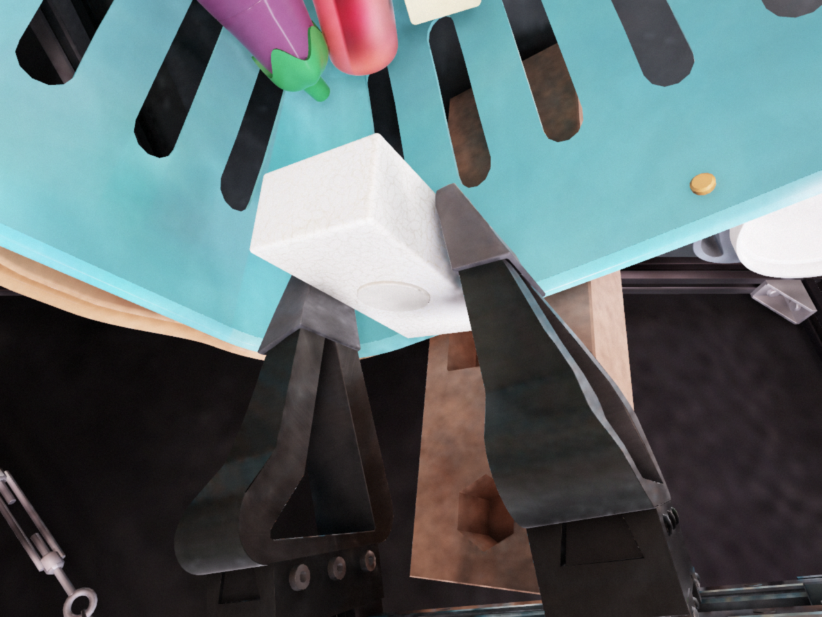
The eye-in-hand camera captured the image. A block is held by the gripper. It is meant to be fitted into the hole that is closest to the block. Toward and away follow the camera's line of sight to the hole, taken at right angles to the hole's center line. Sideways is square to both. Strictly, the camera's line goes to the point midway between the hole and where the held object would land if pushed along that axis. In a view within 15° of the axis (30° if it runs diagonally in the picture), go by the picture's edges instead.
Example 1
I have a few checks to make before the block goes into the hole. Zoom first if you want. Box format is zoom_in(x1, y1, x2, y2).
zoom_in(150, 50, 610, 510)
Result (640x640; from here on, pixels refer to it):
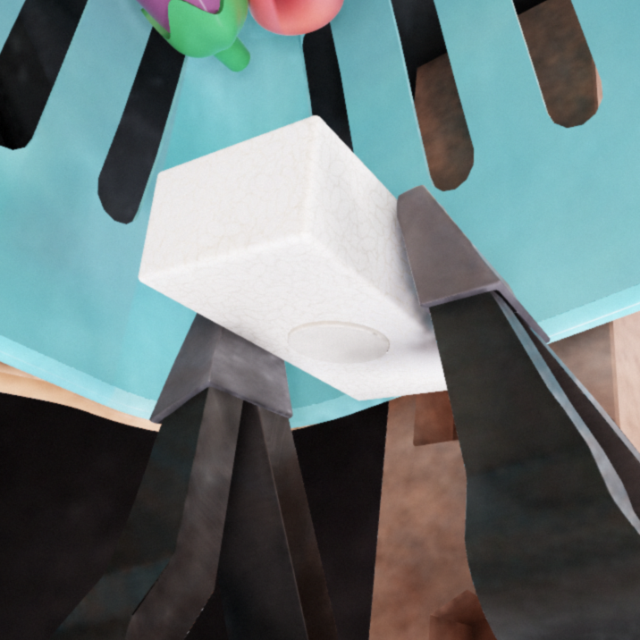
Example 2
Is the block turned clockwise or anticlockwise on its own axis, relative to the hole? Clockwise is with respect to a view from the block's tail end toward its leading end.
Clockwise
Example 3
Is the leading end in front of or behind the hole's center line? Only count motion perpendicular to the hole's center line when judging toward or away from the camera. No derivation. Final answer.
Behind
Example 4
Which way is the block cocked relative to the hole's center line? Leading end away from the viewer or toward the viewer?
Away
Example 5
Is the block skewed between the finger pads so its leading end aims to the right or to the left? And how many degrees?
Right, 1°
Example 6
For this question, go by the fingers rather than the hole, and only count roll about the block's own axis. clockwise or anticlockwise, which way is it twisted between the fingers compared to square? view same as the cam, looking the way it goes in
clockwise
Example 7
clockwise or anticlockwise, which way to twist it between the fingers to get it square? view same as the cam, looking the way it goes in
anticlockwise
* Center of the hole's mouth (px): (472, 396)
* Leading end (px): (422, 351)
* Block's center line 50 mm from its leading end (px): (293, 253)
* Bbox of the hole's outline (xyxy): [412, 343, 537, 446]
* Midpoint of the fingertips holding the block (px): (333, 246)
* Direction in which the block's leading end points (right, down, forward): [0.51, 0.33, 0.79]
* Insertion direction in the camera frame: [0.61, 0.40, 0.69]
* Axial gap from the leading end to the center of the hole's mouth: 20.4 mm
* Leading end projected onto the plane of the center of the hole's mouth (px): (467, 384)
